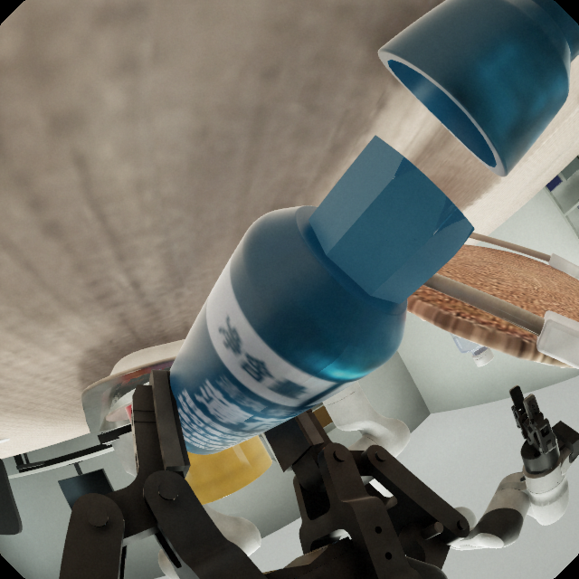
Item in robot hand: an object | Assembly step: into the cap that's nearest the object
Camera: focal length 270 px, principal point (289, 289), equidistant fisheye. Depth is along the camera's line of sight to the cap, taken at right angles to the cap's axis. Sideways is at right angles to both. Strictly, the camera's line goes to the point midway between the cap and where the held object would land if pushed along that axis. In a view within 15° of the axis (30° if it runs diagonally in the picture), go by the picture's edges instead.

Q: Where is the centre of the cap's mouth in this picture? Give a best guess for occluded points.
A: (443, 111)
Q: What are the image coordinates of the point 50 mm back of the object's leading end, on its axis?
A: (278, 335)
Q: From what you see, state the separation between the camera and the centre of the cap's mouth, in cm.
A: 5.3 cm
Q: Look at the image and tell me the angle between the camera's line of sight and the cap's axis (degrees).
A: 80.3°
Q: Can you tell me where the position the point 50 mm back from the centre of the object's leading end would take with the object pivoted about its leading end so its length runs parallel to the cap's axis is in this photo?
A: (275, 316)
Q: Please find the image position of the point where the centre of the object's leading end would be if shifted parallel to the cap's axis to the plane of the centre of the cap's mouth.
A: (471, 138)
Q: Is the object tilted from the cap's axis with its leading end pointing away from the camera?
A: yes
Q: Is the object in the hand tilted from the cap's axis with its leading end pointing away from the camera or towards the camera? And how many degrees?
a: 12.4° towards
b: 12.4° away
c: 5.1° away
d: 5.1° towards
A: c
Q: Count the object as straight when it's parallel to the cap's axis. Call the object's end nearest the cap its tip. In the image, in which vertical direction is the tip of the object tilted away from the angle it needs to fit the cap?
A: Up
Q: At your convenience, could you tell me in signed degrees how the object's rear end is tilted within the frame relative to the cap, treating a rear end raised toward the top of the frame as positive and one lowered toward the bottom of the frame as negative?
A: -4.6°
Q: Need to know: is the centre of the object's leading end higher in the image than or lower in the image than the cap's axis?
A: lower
